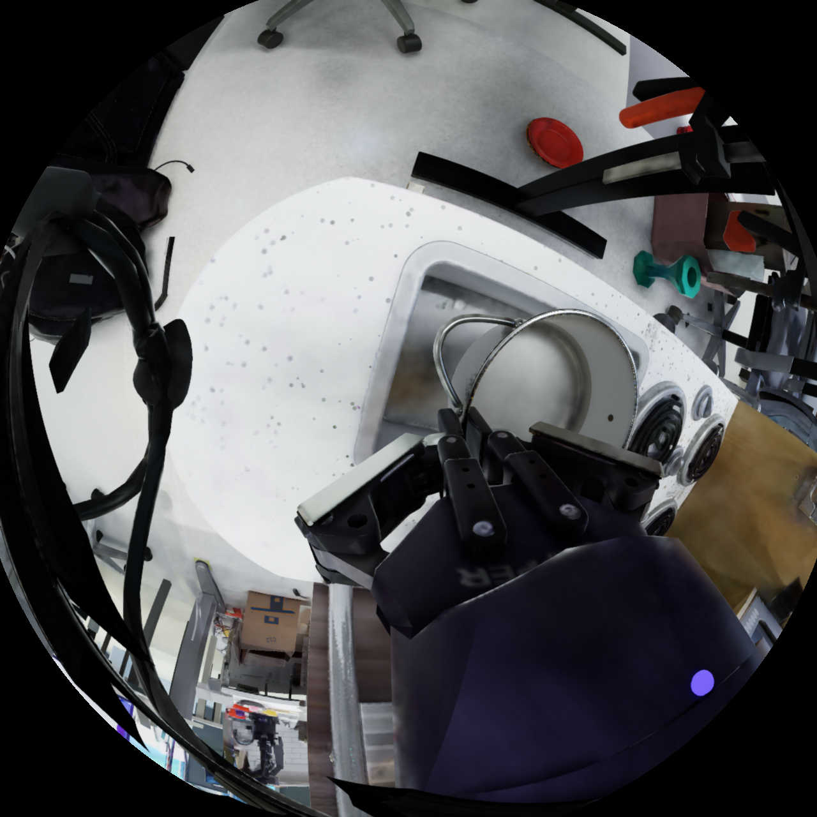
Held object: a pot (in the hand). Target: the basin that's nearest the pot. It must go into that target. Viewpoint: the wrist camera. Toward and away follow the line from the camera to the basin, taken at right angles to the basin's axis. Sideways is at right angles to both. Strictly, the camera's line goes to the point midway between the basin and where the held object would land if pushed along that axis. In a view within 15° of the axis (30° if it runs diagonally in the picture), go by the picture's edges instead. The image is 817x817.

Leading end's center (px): (519, 397)
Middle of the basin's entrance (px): (530, 406)
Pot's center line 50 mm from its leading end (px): (556, 418)
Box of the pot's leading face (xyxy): [454, 327, 573, 459]
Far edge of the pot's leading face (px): (558, 431)
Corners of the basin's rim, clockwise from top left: (429, 255), (644, 357), (575, 491), (367, 467)
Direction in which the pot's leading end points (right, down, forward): [-0.12, -0.29, 0.95]
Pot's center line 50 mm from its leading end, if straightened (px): (554, 429)
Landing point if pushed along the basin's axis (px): (515, 393)
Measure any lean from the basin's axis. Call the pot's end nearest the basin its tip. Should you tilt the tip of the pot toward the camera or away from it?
toward
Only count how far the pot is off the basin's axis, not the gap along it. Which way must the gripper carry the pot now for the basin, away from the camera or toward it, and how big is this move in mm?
Away from the camera, 20.2 mm.
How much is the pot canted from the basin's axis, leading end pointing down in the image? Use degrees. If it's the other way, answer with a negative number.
6
